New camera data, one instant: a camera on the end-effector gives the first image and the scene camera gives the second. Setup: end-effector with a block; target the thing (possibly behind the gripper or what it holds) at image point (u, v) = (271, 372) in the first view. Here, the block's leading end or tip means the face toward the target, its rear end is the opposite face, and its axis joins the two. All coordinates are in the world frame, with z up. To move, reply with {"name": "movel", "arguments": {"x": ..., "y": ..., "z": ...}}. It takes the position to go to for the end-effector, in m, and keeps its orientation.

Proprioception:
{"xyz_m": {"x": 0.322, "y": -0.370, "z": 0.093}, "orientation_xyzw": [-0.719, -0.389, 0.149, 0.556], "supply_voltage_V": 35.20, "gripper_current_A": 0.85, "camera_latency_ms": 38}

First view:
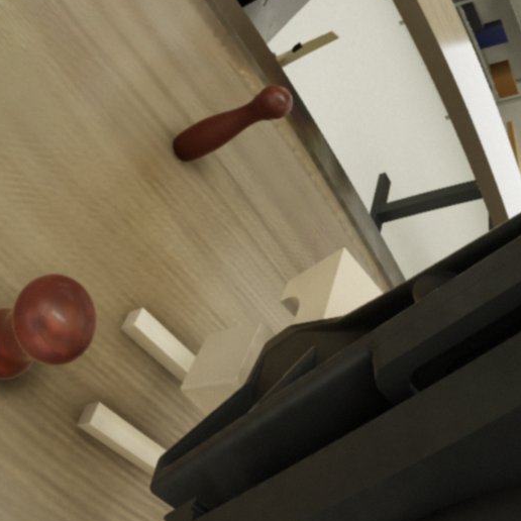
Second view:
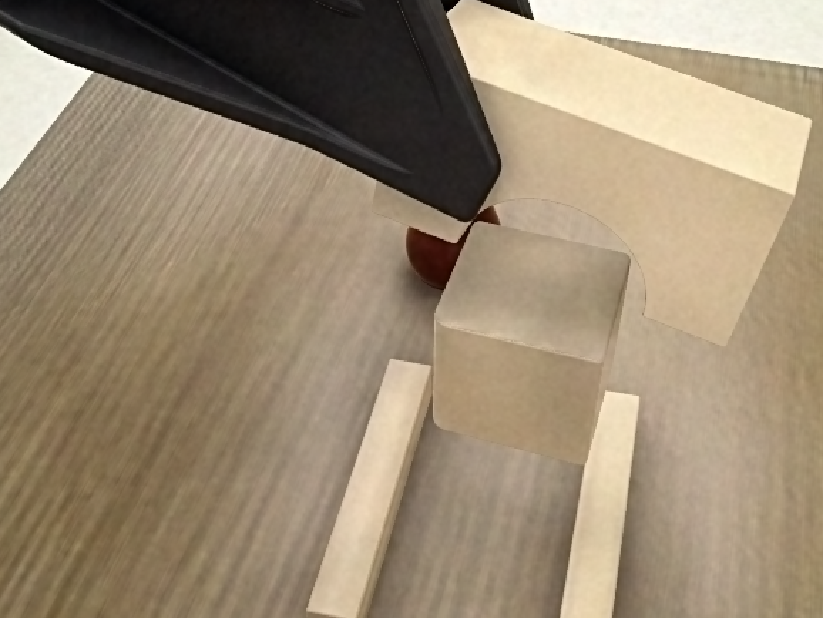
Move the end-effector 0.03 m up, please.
{"name": "movel", "arguments": {"x": 0.322, "y": -0.370, "z": 0.123}}
